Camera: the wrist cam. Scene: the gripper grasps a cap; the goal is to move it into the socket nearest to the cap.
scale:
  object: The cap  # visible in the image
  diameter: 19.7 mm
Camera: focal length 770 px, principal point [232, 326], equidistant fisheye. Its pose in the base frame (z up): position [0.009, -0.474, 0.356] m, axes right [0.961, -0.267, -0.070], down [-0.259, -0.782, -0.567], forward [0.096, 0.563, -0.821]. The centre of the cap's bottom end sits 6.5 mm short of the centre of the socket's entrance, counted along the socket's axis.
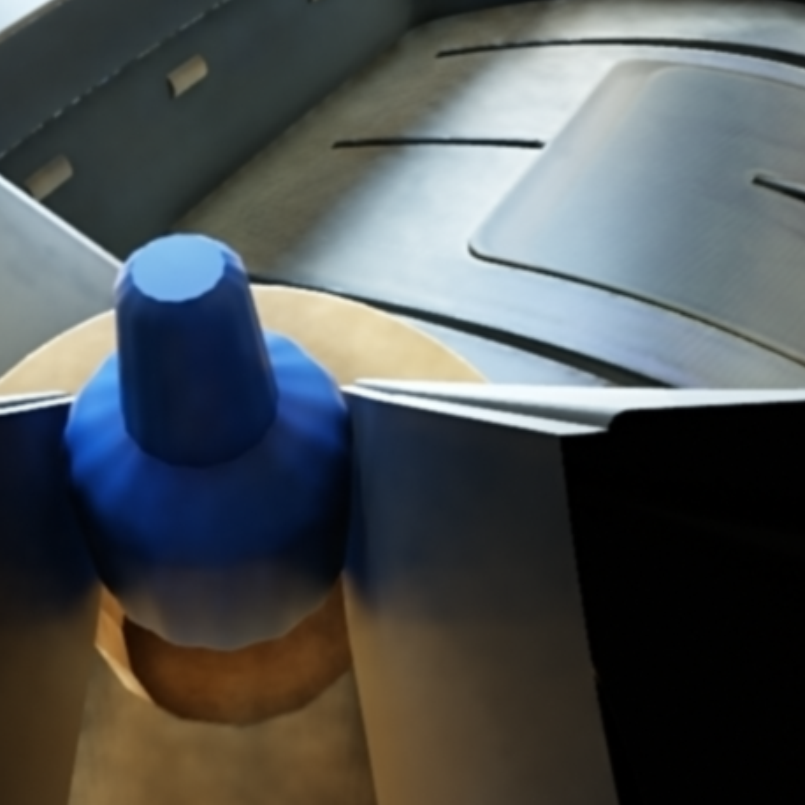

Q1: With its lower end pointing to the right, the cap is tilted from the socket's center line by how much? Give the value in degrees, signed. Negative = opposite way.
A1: -2

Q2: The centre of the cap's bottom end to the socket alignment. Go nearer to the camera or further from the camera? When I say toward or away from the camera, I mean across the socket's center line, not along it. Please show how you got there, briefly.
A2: Lower end at [220, 525], socket at [229, 577]
Gap along the axis ≈ 6.5 mm
Pushed straight in, it lands at [227, 551]
Its miss has a component of 25.6 px further from the camera
Scale that way ≈ 11.27 px/mm
Offset = 25.6 / 11.27 = 2.3 mm
Answer: nearer

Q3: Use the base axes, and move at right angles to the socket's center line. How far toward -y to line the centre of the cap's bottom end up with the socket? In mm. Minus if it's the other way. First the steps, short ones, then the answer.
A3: Move to the right ≈ -0.4 mm, along [1.00, -0.03, 0.00]
Move further from the camera ≈ -2.3 mm, along [0.03, 1.00, 0.00]
y: -0.4 × -0.03 + -2.3 × 1.0 = -2.3 mm
Answer: 2.3

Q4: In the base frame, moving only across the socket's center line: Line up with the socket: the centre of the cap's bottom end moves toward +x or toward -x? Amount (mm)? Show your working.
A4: Move to the right ≈ -0.4 mm, along [1.00, -0.03, 0.00]
Move further from the camera ≈ -2.3 mm, along [0.03, 1.00, 0.00]
x: -0.4 × 1.0 + -2.3 × 0.03 = -0.5 mm
Answer: 0.5 mm -x

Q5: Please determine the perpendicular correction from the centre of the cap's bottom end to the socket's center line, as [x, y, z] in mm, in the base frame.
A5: [-0.4, -2.3, 0.0]

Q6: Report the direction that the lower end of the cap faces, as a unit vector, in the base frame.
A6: [-0.04, -0.09, -0.99]

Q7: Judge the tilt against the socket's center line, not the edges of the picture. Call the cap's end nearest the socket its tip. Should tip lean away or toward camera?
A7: away

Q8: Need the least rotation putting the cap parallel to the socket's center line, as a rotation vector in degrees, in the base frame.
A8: [5, -2, 0]
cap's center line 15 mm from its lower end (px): [202, 418]
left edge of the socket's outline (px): [83, 611]
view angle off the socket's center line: 17°
